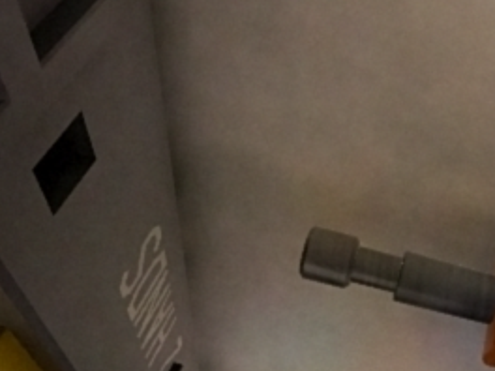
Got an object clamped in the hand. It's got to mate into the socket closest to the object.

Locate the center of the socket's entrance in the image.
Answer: [66, 164]

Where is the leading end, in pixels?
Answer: [305, 250]

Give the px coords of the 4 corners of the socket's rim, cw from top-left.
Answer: [80, 109], [95, 159], [53, 216], [31, 170]

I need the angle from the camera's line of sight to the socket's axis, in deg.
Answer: 68°

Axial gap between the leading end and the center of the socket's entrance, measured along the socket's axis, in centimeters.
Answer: 2.64 cm

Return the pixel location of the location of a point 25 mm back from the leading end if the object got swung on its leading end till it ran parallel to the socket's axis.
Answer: [468, 309]

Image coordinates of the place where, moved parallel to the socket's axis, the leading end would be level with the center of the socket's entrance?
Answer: [92, 173]

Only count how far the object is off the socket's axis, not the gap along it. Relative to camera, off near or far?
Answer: Far

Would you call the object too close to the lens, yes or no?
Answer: No

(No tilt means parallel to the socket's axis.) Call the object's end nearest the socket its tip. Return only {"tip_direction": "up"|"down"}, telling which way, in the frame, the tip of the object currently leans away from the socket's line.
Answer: {"tip_direction": "down"}

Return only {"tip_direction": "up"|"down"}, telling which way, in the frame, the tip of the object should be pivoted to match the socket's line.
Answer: {"tip_direction": "up"}

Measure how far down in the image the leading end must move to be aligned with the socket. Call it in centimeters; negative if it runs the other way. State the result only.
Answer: 0.00

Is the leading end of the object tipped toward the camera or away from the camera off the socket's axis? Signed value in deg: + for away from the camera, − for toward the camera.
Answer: +2

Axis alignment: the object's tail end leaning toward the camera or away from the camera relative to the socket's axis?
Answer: toward
